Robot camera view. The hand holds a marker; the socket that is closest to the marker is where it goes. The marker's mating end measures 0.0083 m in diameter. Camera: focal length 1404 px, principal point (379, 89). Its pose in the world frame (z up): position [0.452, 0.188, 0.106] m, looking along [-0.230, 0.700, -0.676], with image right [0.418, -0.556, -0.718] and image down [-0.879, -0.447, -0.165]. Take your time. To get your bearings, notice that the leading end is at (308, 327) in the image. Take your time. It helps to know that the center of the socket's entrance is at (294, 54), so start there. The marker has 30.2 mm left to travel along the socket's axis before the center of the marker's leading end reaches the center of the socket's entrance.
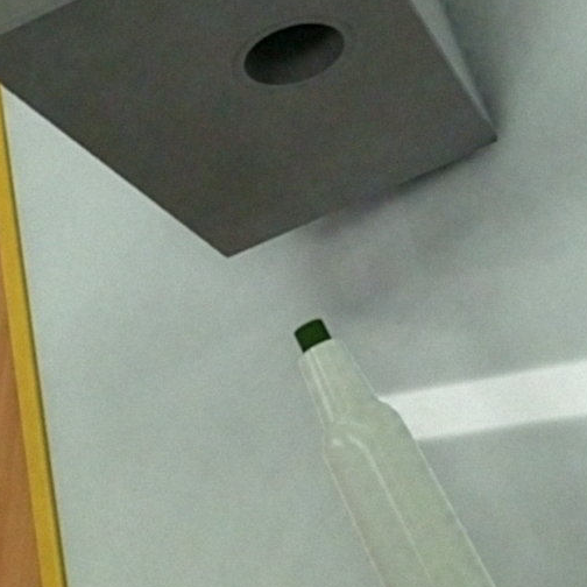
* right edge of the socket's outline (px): (344, 39)
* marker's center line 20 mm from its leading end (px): (410, 531)
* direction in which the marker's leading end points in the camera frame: [-0.45, -0.79, 0.41]
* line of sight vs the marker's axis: 73°
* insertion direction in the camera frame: [-0.29, -0.82, 0.50]
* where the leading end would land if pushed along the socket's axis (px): (229, 57)
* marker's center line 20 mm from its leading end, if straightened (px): (371, 544)
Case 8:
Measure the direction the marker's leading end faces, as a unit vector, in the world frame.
[0.41, 0.89, 0.18]
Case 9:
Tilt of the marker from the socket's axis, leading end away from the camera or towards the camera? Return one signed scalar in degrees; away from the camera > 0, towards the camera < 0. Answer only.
-5
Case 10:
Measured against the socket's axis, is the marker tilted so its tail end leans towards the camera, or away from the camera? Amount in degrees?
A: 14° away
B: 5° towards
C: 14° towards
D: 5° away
D
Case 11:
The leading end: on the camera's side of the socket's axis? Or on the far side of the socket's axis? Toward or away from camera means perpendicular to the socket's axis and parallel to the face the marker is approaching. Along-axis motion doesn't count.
camera's side
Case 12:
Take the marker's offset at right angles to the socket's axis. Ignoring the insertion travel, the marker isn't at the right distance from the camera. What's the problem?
It's too close to the camera.
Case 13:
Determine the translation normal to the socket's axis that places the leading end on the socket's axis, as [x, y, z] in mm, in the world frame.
[2.3, -1.2, -6.6]
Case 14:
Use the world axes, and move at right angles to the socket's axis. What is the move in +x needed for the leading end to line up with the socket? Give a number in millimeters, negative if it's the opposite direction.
2.3
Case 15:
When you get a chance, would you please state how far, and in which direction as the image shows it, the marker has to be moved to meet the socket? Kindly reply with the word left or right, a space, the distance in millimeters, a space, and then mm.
right 6.4 mm
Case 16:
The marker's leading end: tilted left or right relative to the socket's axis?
left
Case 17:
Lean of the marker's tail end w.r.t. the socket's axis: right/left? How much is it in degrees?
right, 10°
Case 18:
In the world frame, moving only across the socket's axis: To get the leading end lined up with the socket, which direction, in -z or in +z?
-z
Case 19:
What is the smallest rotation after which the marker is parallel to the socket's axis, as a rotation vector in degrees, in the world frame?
[-9, 5, -4]
